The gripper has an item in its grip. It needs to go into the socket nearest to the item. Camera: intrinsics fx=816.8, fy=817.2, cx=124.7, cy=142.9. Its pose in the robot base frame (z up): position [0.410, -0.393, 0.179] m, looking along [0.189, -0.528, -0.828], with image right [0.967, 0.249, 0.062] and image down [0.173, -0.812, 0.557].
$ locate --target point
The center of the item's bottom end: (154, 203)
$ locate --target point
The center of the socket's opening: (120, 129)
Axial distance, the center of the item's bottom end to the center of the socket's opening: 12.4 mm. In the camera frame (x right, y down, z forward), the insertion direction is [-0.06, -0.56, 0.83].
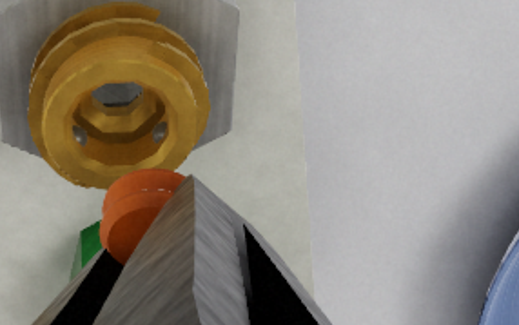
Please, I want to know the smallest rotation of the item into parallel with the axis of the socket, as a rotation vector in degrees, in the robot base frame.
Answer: [-2, 6, 0]
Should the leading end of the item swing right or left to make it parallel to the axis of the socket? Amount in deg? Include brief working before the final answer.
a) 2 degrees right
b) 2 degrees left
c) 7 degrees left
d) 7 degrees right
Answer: Leading end at (154, 203)
10 mm back along its center line: (152, 261)
If it were straight, that would be at (163, 261)
The difference has a component of 10.9 px left
At about 9.4 px/mm, that's 10.9 / 9.4 = 1.2 mm
Its tail end leans asin(1.2 / 10) = 7° that way, so its leading end points right
So: c
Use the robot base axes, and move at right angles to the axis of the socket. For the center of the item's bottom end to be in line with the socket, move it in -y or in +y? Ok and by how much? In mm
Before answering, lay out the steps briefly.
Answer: Move right ≈ -3.0 mm, along [0.94, 0.35, 0.00]
Move away from the camera ≈ -2.6 mm, along [0.35, -0.94, 0.00]
y: -3.0 × 0.35 + -2.6 × -0.94 = 1.4 mm
So: +y, 1.4 mm
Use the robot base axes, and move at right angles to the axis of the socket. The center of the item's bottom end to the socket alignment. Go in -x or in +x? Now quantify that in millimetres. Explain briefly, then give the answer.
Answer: Move right ≈ -3.0 mm, along [0.94, 0.35, 0.00]
Move away from the camera ≈ -2.6 mm, along [0.35, -0.94, 0.00]
x: -3.0 × 0.94 + -2.6 × 0.35 = -3.7 mm
So: -x, 3.7 mm
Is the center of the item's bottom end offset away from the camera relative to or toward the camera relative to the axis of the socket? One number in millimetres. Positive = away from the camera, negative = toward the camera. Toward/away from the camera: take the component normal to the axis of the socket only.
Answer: 2.6
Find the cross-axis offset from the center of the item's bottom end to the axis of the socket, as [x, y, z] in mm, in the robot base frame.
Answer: [-3.7, 1.4, 0.0]
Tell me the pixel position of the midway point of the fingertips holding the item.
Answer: (164, 234)
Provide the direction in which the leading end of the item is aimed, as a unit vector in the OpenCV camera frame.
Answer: [0.05, -0.56, 0.82]
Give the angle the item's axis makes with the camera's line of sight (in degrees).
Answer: 38 degrees
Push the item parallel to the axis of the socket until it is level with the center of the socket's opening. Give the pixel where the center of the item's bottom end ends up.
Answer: (145, 143)
